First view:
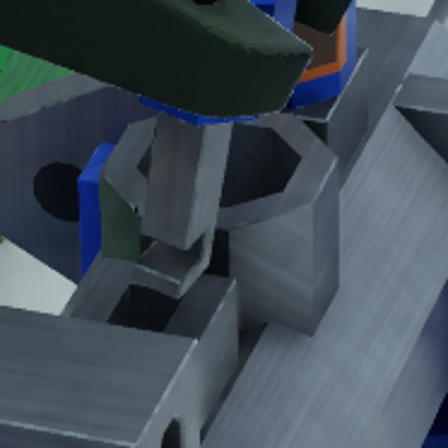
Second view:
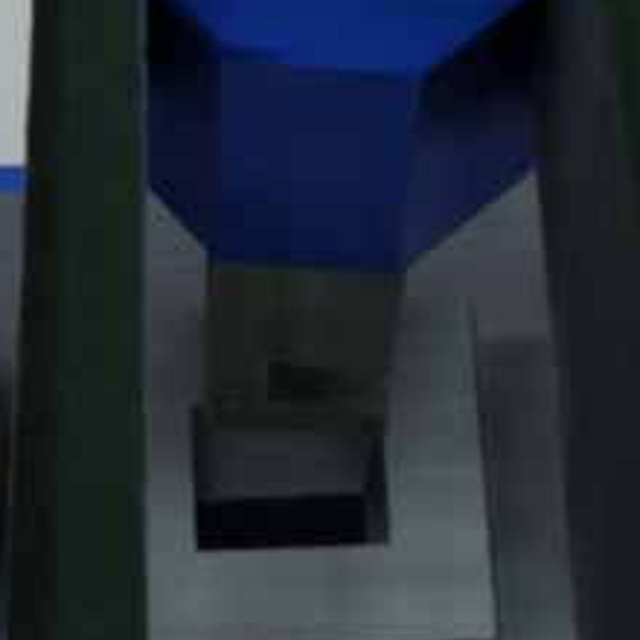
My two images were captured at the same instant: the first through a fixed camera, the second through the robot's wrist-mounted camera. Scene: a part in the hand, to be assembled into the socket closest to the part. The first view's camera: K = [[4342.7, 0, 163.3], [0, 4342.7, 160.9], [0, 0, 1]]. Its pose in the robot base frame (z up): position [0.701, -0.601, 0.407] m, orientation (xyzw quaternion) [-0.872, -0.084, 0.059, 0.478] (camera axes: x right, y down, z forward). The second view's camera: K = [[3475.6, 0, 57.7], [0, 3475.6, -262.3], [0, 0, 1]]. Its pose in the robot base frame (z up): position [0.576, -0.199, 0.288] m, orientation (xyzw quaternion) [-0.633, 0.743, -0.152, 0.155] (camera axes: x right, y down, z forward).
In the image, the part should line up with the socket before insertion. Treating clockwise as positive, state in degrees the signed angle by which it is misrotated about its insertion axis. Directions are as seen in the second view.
+7.7°
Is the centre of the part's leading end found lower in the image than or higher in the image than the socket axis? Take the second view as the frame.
Higher
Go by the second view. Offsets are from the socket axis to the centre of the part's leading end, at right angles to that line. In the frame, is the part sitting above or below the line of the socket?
Above
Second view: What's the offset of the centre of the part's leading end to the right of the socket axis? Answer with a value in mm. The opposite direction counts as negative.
0.4
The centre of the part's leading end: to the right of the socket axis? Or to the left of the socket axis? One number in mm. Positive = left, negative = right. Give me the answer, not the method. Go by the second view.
-0.4
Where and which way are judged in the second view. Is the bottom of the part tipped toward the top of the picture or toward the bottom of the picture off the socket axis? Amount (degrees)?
Down, 9.4°
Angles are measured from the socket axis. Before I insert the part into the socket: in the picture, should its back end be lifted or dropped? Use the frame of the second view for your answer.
Dropped
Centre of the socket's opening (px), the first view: (145, 309)
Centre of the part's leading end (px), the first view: (170, 273)
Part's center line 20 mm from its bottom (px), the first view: (193, 129)
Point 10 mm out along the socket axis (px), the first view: (142, 235)
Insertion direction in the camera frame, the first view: [0.02, 0.84, 0.54]
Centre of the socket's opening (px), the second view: (289, 473)
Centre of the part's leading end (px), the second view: (298, 369)
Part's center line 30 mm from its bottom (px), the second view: (323, 33)
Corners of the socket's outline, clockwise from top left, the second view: (188, 403), (381, 395), (391, 545), (195, 553)
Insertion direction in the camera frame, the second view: [0.04, 0.42, 0.91]
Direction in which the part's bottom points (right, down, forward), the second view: [0.03, 0.56, 0.83]
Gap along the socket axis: 5.8 mm
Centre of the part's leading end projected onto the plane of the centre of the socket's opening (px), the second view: (295, 402)
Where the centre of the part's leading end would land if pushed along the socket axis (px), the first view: (171, 316)
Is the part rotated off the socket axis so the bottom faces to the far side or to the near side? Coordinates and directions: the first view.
Far side
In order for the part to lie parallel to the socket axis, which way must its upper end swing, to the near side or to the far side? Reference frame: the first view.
Far side
